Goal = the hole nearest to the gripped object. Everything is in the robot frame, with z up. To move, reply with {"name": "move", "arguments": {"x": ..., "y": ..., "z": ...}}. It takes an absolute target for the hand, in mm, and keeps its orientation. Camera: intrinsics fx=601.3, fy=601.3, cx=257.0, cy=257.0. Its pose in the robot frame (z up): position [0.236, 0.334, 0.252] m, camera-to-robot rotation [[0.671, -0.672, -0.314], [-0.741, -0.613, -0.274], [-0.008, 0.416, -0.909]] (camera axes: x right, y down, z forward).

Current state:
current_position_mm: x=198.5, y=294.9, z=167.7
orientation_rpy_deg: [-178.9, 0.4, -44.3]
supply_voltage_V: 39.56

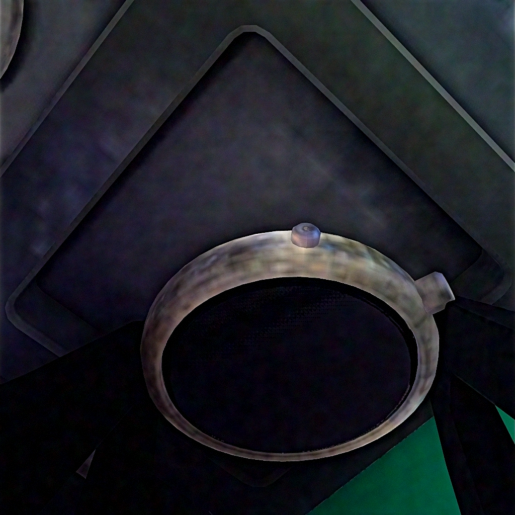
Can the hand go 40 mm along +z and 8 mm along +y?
{"name": "move", "arguments": {"x": 198.5, "y": 302.9, "z": 207.7}}
